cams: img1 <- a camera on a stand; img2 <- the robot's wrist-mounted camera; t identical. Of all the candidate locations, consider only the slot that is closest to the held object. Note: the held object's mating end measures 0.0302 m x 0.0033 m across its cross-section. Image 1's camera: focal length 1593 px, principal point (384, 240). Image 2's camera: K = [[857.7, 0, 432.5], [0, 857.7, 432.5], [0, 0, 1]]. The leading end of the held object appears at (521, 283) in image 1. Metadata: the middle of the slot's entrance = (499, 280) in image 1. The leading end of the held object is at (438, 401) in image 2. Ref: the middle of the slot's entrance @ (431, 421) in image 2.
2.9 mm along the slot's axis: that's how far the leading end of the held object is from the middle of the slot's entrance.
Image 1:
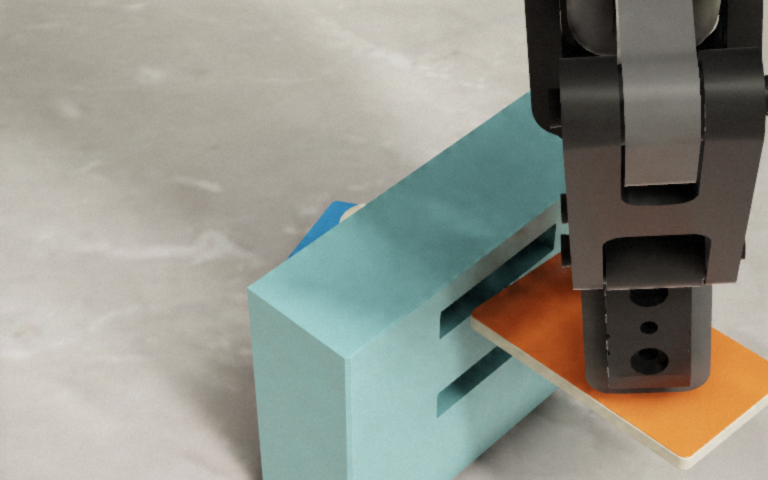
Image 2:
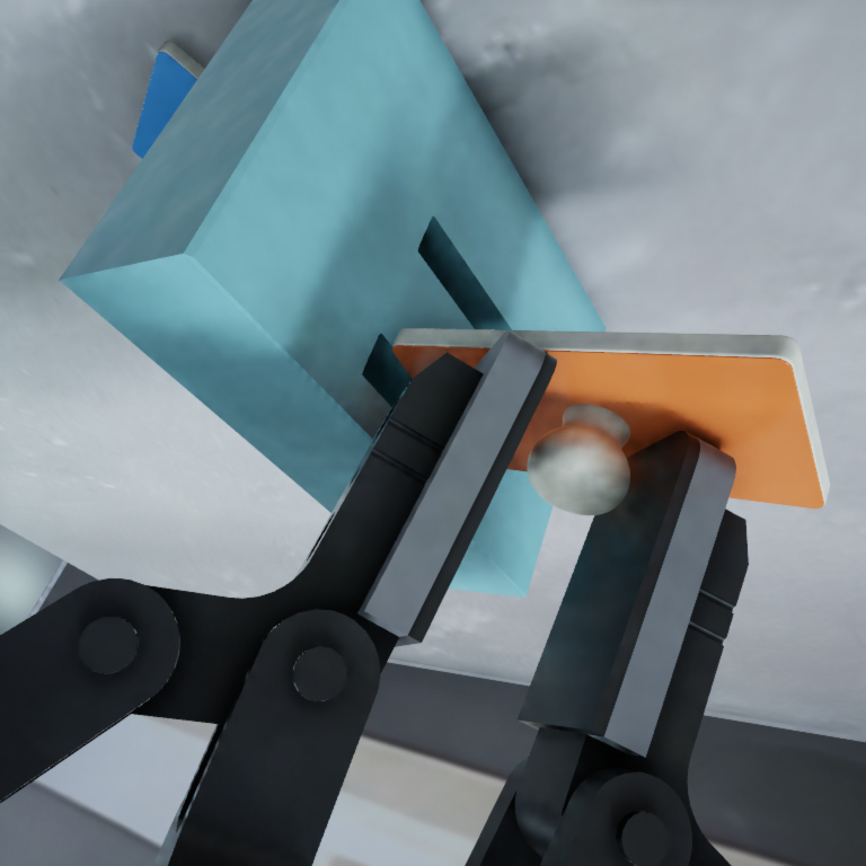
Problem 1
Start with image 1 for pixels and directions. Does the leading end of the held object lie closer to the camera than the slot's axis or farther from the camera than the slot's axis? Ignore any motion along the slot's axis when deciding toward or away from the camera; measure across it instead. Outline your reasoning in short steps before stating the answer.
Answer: Image 1: leading end at (521, 283), slot at (499, 280)
Image 2: leading end at (438, 401), slot at (431, 421)
Let g be the gap along the axis, d the offset away from image 1's camera, and s the offset downward in image 1
s ≈ -1.9 mm
In image 1 it looks 4.0 mm out along the axis: 0.9 g + 0.43 d = 4.0
In image 2 it looks -3.0 mm across the axis (down is positive): -1.0 d - 0.06 s = -3.0
Solving: g = 3.0 mm, d = 3.1 mm
Answer: Farther
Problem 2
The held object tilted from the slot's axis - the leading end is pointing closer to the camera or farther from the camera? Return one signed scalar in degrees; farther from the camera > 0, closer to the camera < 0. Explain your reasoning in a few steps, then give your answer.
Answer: Leading end at (521, 283)
50 mm back along its center line: (725, 413)
If it were straight, that would be at (732, 419)
The difference has a component of 7.8 px closer to the camera
At about 1.61 px/mm, that's 7.8 / 1.61 = 4.8 mm
Its rear end leans asin(4.8 / 50) = 6° that way, so its leading end points farther from the camera
Answer: 6
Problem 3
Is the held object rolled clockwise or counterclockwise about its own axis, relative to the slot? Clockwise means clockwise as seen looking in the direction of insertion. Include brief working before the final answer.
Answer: Across its leading end, its midline runs from (467, 319) to (572, 248)
Matched to the slot, that would run from (467, 321) to (573, 246)
So it's rolled about 2° clockwise
Answer: Clockwise
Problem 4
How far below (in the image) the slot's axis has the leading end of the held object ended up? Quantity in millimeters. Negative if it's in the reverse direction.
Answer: -1.9
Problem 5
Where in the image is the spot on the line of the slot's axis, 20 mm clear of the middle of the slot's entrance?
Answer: (578, 331)
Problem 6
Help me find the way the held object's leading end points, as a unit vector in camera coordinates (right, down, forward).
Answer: [-0.68, -0.45, 0.58]
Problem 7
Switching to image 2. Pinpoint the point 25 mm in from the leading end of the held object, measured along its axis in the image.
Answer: (589, 413)
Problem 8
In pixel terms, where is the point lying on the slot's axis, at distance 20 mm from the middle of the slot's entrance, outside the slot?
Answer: (545, 418)
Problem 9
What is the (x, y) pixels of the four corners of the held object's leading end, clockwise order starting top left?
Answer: (396, 327), (482, 448), (474, 465), (386, 345)
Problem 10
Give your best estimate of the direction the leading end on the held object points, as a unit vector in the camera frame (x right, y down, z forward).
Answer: [-0.81, -0.09, 0.58]
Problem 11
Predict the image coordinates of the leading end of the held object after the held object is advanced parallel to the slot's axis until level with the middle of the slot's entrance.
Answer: (423, 402)
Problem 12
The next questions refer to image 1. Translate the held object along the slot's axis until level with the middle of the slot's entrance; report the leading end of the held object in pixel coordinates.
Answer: (509, 275)
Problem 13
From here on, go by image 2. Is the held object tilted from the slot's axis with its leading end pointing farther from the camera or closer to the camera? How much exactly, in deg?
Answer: 0 deg
